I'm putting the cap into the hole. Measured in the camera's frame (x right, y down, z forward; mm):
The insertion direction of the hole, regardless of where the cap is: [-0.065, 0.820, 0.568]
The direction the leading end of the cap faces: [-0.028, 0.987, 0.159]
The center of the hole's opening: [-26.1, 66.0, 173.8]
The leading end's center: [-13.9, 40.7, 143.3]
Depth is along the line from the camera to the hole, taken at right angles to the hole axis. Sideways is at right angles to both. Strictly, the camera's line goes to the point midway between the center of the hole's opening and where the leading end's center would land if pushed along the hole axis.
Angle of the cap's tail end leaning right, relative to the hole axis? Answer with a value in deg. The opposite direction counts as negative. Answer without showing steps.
1

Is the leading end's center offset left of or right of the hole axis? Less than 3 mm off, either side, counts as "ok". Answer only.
Right

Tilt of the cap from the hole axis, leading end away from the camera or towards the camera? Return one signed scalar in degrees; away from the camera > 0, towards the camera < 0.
-26

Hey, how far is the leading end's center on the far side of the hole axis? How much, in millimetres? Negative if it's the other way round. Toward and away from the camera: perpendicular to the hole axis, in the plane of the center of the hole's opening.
-12
